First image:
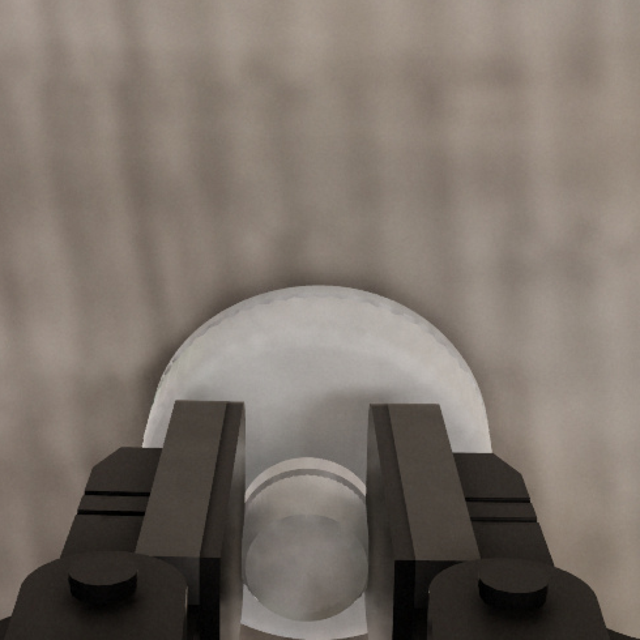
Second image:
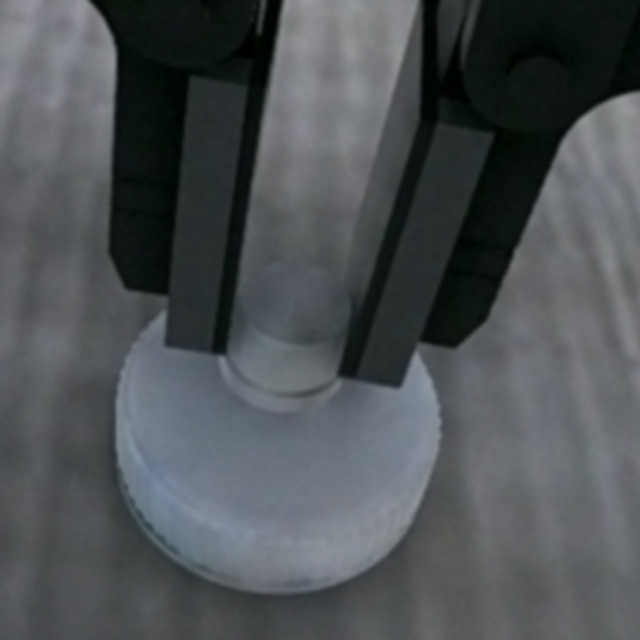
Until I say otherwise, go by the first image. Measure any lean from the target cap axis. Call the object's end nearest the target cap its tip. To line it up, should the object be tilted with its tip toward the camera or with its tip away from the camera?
Tilt it 2° with its tip toward the camera.
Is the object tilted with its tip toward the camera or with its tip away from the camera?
It's tilted 2° with its tip away from the camera.
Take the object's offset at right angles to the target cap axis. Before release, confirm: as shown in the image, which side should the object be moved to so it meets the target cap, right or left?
Right
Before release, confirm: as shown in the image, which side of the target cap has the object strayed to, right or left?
Left
